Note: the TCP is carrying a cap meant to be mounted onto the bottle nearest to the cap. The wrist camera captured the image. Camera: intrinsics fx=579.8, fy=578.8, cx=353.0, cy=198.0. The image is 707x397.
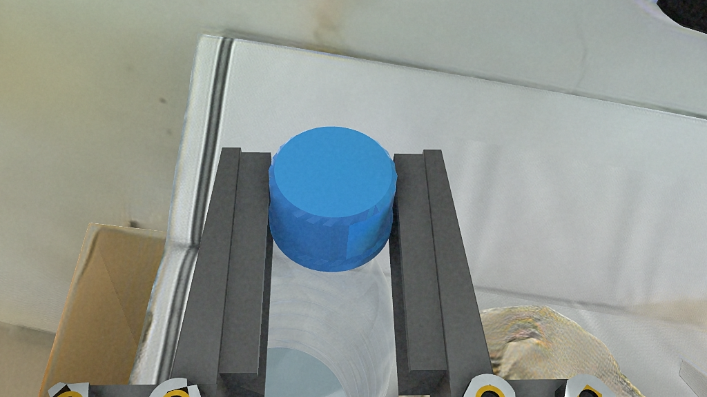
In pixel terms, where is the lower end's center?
[330, 218]
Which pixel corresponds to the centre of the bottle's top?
[334, 232]
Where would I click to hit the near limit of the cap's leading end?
[316, 270]
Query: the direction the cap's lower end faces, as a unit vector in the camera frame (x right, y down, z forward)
[-0.06, 0.59, 0.80]
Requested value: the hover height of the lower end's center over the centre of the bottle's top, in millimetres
9 mm
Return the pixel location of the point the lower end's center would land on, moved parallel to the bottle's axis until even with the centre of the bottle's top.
[326, 236]
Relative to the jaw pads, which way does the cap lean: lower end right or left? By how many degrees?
0°
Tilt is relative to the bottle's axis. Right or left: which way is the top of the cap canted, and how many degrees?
Left, 7 degrees
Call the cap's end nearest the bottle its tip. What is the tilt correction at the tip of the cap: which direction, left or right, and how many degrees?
Left, 7°
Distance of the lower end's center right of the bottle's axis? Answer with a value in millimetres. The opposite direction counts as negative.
-2
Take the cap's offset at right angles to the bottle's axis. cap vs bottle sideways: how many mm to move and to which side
2 mm, right
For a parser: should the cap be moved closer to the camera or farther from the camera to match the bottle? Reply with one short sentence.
It should be moved farther from the camera.
